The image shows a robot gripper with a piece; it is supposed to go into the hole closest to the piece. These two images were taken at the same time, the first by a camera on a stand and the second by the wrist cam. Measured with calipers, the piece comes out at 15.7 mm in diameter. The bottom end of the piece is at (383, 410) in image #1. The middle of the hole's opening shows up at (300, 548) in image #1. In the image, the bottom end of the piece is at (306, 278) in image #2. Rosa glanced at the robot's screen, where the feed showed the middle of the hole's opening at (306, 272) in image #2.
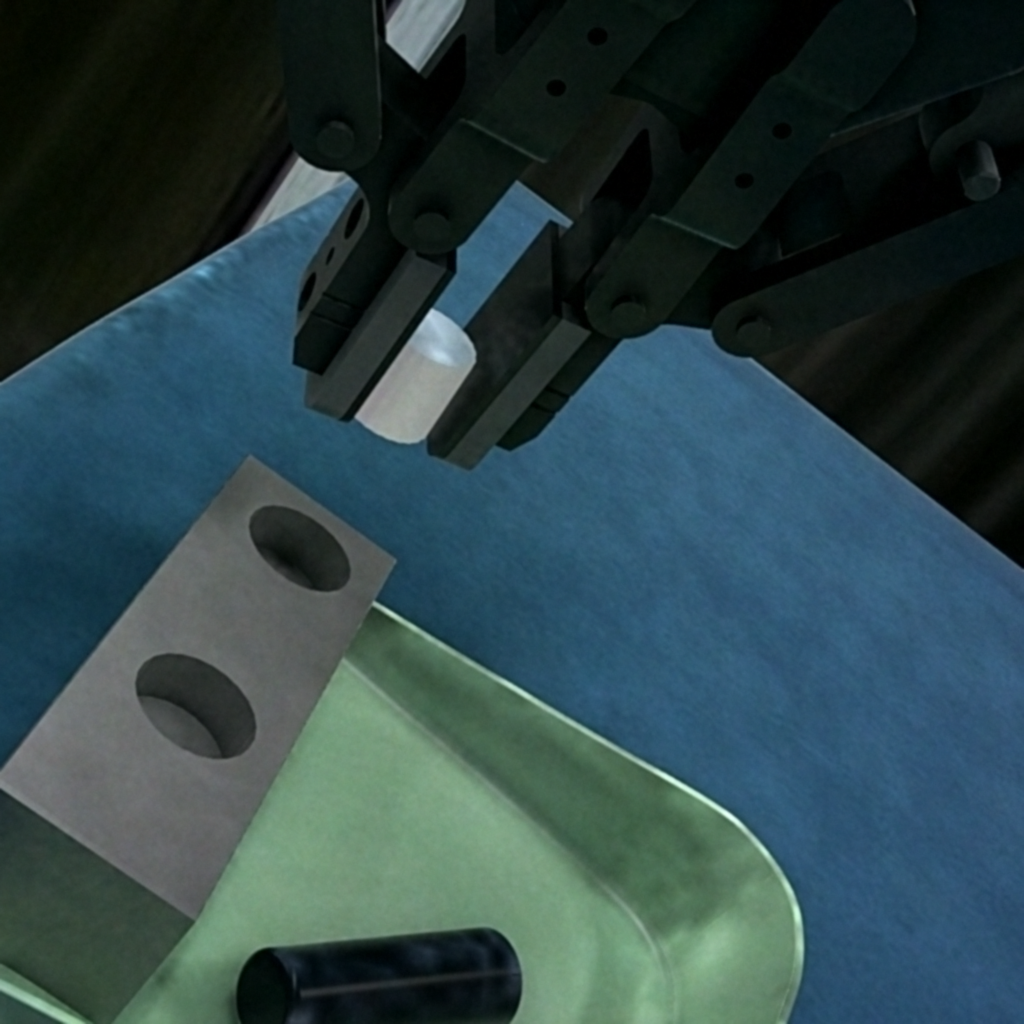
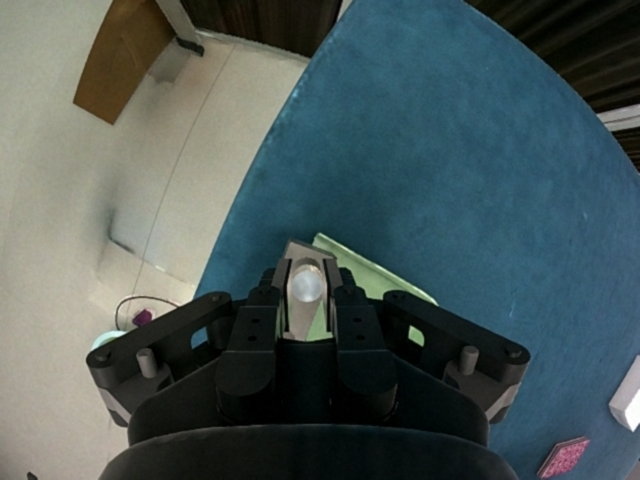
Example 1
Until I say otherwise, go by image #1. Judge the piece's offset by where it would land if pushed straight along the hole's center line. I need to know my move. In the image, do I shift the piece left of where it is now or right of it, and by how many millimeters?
Right of it, 2.6 mm
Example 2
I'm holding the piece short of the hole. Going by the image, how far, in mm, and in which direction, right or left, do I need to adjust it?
2.6 mm, right
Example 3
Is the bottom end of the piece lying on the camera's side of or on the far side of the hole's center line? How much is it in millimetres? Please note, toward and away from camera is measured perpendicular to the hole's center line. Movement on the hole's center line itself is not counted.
far side, 2.0 mm
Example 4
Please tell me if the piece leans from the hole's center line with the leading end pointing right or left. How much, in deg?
right, 3°
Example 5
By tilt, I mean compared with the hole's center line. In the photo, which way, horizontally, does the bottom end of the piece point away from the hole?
Right
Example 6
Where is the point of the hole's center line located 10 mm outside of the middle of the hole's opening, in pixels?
(331, 507)
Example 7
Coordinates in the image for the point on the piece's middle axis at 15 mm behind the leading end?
(429, 339)
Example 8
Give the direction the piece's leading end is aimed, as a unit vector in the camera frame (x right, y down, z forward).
[-0.51, 0.70, 0.50]
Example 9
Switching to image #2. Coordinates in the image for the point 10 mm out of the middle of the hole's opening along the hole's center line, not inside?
(307, 276)
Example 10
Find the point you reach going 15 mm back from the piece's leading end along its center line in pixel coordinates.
(307, 286)
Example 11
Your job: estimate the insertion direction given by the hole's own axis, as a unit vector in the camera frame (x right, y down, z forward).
[-0.10, -0.10, 0.99]
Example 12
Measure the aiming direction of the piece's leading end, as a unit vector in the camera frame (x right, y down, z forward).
[-0.04, -0.10, 0.99]
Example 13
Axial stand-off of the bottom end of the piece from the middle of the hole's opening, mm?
29.1 mm
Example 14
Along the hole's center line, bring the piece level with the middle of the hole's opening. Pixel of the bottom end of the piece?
(303, 268)
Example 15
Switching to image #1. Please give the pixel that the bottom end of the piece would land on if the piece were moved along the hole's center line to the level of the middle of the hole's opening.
(291, 533)
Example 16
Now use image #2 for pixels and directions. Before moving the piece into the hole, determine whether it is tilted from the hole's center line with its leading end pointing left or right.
right
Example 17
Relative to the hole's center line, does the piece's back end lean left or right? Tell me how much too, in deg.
left, 3°
